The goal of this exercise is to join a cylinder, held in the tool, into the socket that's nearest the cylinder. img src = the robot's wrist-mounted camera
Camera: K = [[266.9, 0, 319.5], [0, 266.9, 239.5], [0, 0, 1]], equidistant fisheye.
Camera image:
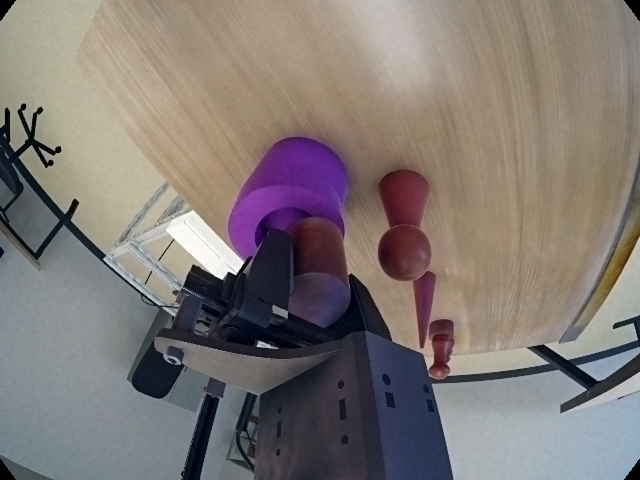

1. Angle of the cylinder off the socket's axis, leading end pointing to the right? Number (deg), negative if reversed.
+1.1

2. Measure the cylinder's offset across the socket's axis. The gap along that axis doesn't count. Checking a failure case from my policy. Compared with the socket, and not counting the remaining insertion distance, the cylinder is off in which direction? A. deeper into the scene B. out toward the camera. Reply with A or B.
B

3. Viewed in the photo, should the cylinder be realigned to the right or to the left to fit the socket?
Left

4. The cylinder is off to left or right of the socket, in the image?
Right

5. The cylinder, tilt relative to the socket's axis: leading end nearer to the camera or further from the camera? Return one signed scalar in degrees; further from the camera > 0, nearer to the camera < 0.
+4.6

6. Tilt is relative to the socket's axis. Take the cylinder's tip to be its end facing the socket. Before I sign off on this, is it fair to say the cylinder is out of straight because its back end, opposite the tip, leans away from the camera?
No
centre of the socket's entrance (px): (285, 236)
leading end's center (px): (308, 248)
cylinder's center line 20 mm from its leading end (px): (307, 274)
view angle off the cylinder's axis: 38.7 degrees
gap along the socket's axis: 13.1 mm
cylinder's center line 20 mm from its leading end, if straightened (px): (308, 277)
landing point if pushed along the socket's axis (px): (308, 232)
